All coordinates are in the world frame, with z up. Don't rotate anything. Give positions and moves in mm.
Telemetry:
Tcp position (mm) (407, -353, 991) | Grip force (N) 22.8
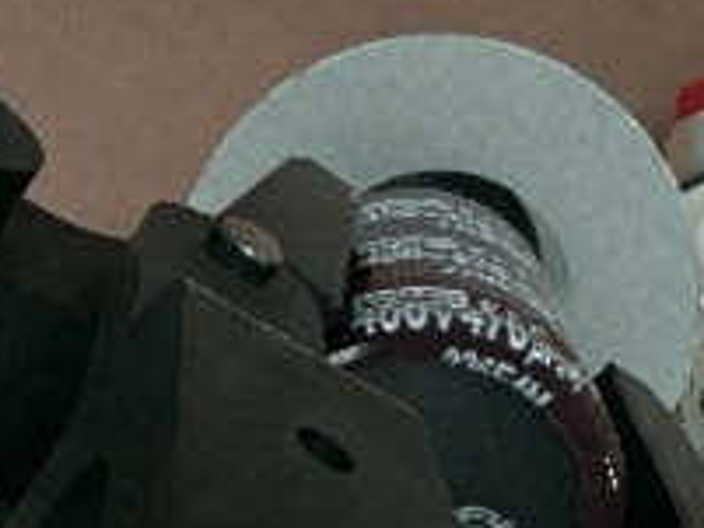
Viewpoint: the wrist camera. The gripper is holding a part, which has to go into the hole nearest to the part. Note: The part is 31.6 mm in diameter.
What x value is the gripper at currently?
407
